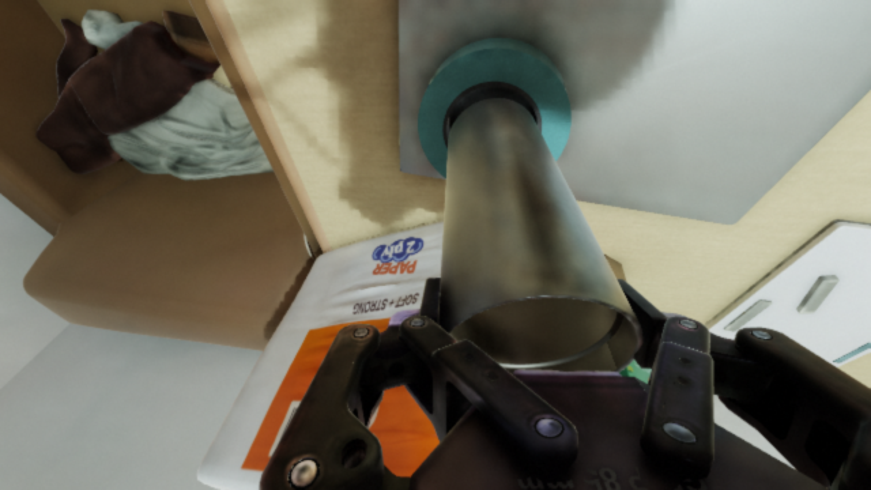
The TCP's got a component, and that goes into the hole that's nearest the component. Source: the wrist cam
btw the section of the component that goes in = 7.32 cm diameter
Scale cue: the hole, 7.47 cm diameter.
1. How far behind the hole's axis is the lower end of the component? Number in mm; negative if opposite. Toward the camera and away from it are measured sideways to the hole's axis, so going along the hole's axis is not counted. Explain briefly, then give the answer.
Leading end at (492,142), hole at (490,132)
Gap along the axis ≈ 9.1 mm
Pushed straight in, it lands at (492,137)
Its miss has a component of 4.5 px away from the viewer
Scale that way ≈ 1.12 px/mm
Offset = 4.5 / 1.12 = 4.0 mm
=> 4.0
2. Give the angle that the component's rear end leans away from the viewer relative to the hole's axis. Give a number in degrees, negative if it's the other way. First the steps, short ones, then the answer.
Leading end at (492,142)
50 mm back along its center line: (498,174)
If it were straight, that would be at (488,177)
The difference has a component of 2.8 px toward the viewer
At about 1.19 px/mm, that's 2.8 / 1.19 = 2.4 mm
Its rear end leans asin(2.4 / 50) = 3° that way, so its leading end points away from the viewer
=> -3
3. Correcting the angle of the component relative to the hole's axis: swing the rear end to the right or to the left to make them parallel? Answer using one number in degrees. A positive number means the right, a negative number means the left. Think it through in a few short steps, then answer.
Leading end at (492,142)
50 mm back along its center line: (498,174)
If it were straight, that would be at (488,177)
The difference has a component of 9.5 px to the right
At about 1.41 px/mm, that's 9.5 / 1.41 = 6.7 mm
Its rear end leans asin(6.7 / 50) = 8° that way, so its leading end points to the left
=> -8
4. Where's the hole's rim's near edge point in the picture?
(495,86)
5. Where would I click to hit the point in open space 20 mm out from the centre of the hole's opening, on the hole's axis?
(489,144)
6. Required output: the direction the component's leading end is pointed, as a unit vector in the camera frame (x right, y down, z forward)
[0.03, -0.68, 0.73]
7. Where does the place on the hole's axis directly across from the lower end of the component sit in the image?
(490,138)
